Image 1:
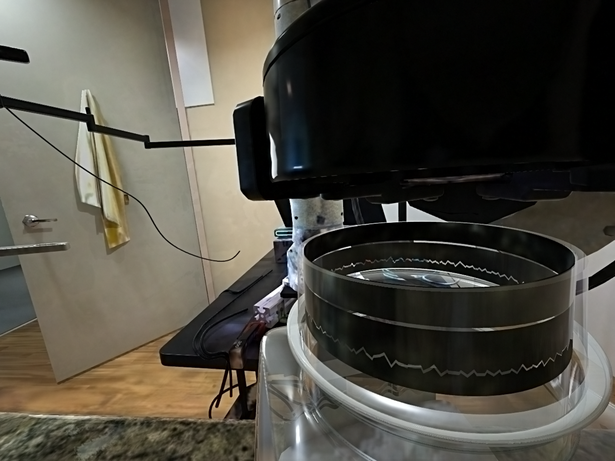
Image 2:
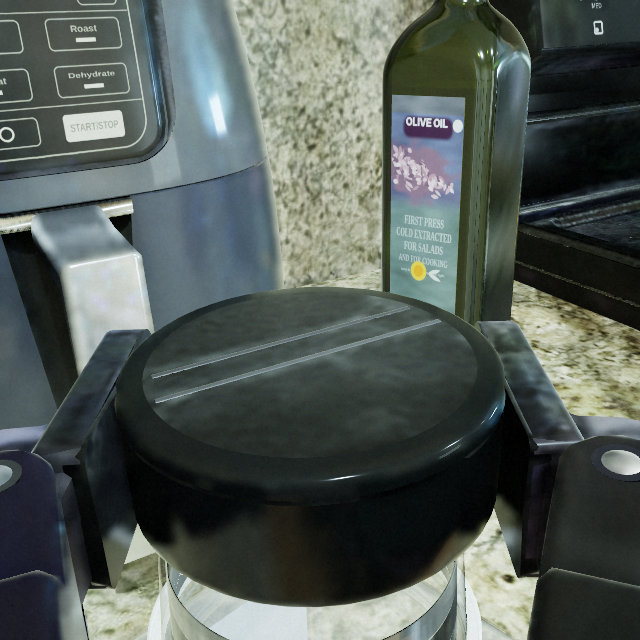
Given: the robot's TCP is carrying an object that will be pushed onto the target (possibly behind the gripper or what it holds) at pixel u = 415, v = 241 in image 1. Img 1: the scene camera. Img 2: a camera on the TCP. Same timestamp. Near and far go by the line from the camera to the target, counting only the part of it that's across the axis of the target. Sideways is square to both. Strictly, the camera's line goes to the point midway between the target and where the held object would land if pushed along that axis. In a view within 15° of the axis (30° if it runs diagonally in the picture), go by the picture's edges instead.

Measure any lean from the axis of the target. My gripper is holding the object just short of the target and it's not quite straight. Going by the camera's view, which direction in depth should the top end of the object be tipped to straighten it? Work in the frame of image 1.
Toward the camera
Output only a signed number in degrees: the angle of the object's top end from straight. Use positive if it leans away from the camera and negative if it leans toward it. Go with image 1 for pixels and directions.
2
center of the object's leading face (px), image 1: (409, 176)
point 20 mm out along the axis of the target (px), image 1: (414, 139)
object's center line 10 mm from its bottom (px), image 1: (410, 123)
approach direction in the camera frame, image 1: [0.08, 0.98, 0.19]
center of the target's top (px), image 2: (311, 537)
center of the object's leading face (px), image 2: (314, 468)
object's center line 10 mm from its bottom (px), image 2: (312, 414)
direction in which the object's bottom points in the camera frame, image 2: [0.03, 0.90, 0.44]
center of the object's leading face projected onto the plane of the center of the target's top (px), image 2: (317, 536)
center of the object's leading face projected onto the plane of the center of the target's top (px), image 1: (409, 241)
